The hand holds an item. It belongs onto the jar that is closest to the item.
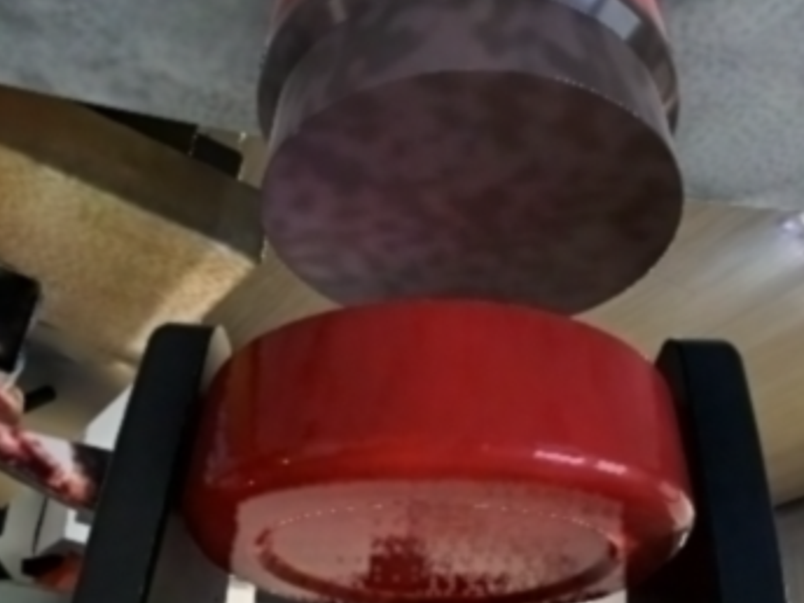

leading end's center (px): [438, 439]
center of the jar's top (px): [472, 232]
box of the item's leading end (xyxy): [206, 297, 672, 519]
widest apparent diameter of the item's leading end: 466 px
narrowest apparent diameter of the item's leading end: 221 px
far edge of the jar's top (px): [469, 334]
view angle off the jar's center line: 54°
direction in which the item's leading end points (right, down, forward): [0.05, -0.74, 0.67]
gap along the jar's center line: 0.016 m
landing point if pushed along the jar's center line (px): [441, 291]
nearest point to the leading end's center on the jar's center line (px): [474, 395]
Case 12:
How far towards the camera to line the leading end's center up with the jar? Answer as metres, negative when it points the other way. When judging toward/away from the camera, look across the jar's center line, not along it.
+0.010
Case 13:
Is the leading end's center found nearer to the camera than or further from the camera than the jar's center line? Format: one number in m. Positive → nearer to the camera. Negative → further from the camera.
-0.010
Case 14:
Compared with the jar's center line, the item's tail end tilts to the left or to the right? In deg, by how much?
0°
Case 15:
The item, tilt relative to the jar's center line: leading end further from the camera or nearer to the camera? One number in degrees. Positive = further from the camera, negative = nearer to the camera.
+7
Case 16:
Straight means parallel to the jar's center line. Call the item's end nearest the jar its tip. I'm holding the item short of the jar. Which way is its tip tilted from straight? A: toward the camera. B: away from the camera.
B
